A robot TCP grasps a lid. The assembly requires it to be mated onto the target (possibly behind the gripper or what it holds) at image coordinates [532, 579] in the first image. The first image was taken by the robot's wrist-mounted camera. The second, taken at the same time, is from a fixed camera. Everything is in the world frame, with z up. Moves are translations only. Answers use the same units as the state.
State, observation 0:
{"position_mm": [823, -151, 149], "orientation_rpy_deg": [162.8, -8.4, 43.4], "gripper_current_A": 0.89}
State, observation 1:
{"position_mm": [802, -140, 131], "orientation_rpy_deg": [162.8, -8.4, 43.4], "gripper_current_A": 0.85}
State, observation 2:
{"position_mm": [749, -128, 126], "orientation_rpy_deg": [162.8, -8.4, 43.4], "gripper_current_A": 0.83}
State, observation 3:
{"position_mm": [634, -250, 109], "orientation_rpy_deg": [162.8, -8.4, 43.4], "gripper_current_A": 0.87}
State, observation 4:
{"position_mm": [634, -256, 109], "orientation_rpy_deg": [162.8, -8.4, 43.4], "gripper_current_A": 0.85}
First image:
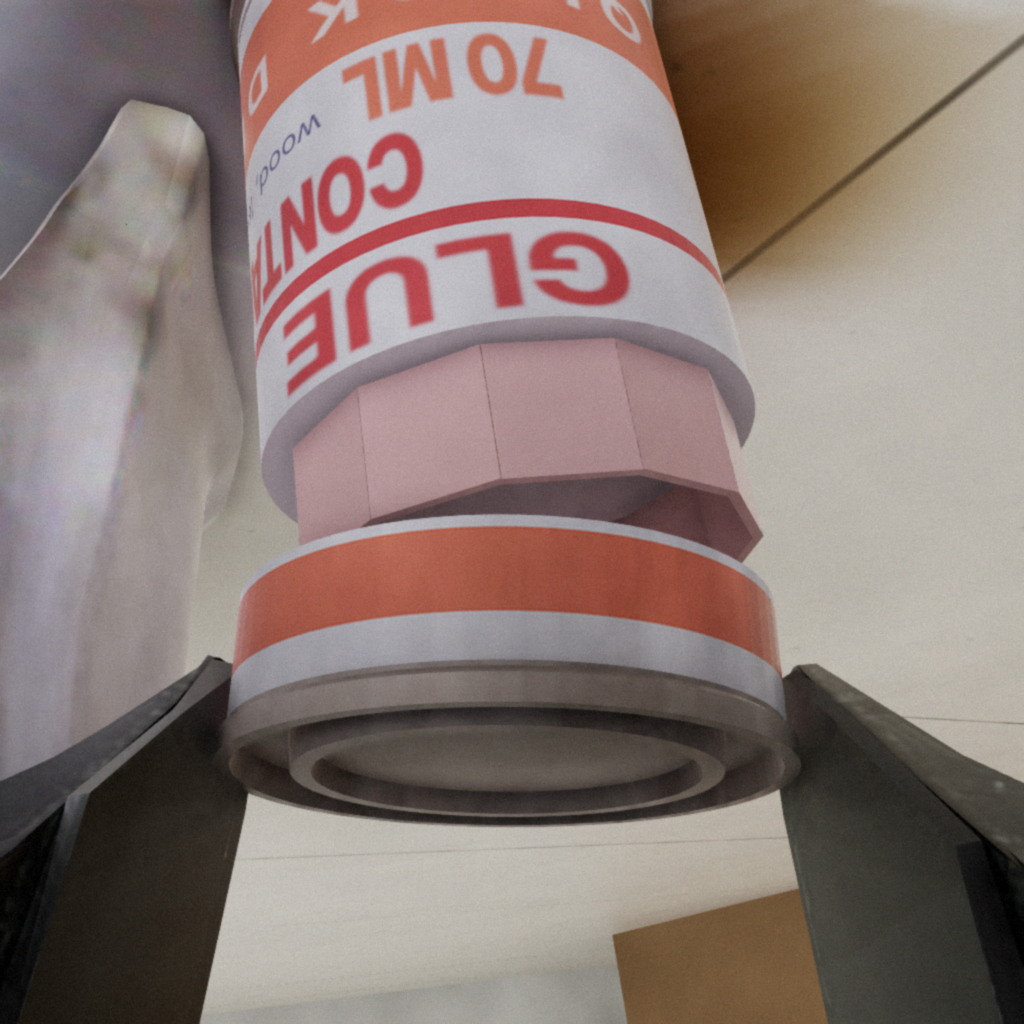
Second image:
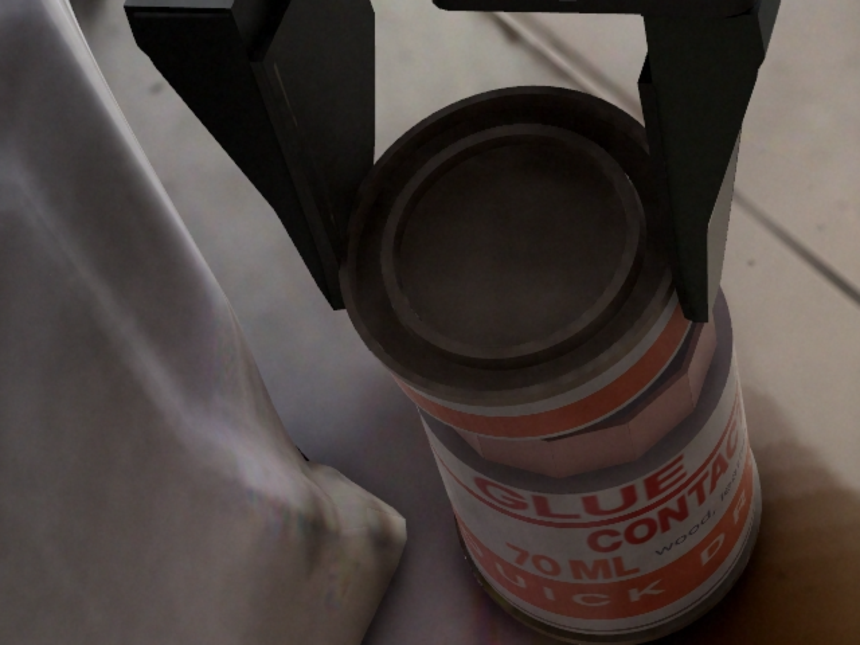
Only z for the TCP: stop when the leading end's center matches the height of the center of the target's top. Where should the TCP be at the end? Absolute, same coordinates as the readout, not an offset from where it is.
[634, -256, 103]
